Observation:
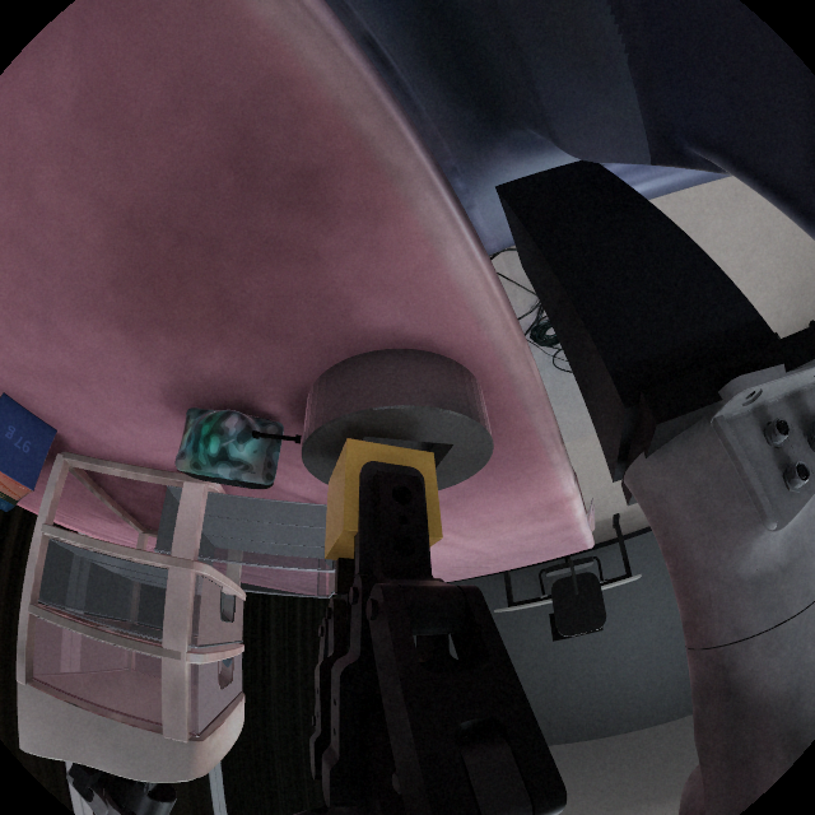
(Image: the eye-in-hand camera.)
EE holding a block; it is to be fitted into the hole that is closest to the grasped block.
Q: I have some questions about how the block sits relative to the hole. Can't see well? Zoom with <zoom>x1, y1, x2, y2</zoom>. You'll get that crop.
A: <zoom>250, 290, 490, 530</zoom>
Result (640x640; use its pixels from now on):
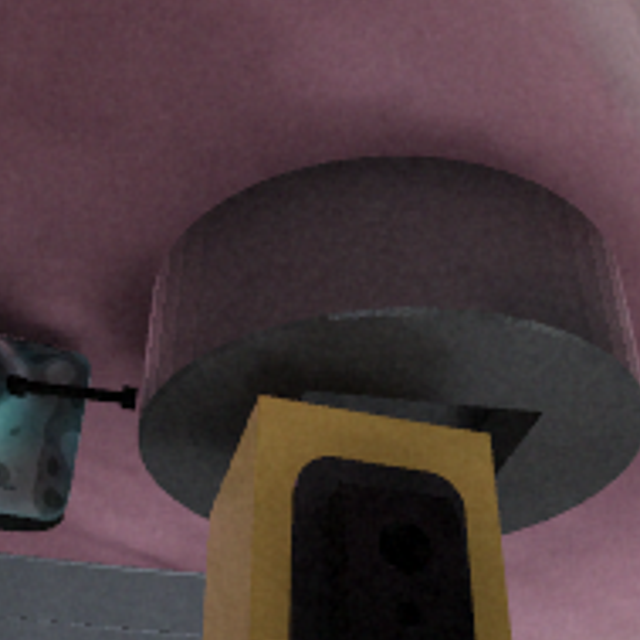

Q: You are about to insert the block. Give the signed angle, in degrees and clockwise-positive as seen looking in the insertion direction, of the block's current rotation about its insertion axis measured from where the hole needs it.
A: +6°

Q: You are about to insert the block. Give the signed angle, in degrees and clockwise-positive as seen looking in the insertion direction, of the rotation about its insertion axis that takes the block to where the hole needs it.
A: -6°

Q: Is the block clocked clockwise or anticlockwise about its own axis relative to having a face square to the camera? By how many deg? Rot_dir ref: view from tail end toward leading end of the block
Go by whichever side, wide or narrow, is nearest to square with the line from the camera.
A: Clockwise, 18°

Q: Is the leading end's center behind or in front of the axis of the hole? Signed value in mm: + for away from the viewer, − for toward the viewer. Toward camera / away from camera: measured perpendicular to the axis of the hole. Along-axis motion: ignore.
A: -17.8

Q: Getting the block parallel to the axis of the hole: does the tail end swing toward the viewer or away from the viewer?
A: Away

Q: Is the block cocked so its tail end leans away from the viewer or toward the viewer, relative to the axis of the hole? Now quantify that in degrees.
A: Toward, 4°

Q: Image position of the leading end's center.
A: (340, 476)

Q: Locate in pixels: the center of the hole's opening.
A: (395, 460)

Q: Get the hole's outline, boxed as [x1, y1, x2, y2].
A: [266, 390, 543, 514]

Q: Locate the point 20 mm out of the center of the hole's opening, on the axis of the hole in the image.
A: (401, 573)

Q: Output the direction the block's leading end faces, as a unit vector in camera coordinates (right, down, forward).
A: [-0.05, -0.77, 0.64]

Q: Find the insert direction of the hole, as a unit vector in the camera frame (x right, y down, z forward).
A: [-0.06, -0.81, 0.58]

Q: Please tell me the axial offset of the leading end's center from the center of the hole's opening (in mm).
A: 11.2 mm

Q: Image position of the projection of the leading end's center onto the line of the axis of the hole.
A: (398, 522)

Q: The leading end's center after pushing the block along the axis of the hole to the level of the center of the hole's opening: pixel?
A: (339, 410)

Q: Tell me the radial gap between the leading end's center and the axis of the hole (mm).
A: 19.8 mm
